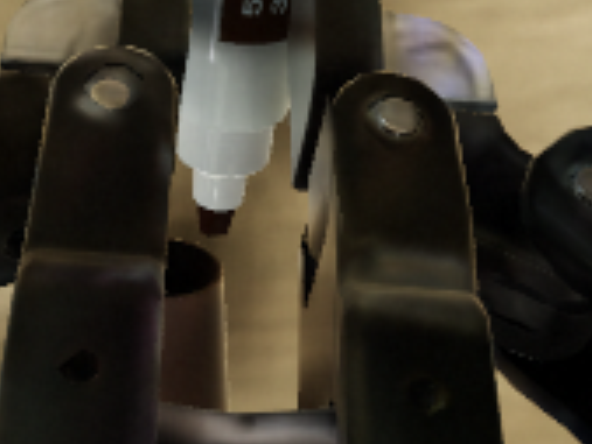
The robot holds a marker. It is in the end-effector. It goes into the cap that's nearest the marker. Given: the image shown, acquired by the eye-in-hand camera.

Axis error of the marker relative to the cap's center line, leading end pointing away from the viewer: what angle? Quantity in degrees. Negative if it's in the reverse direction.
2.5
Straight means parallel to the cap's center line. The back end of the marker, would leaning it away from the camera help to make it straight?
Yes
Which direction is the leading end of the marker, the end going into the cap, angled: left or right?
left
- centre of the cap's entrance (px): x=166, y=267
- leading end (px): x=215, y=238
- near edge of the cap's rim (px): x=164, y=296
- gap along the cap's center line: 4.8 mm
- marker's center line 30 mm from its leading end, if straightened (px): x=224, y=31
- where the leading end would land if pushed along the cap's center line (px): x=214, y=270
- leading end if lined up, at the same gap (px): x=167, y=235
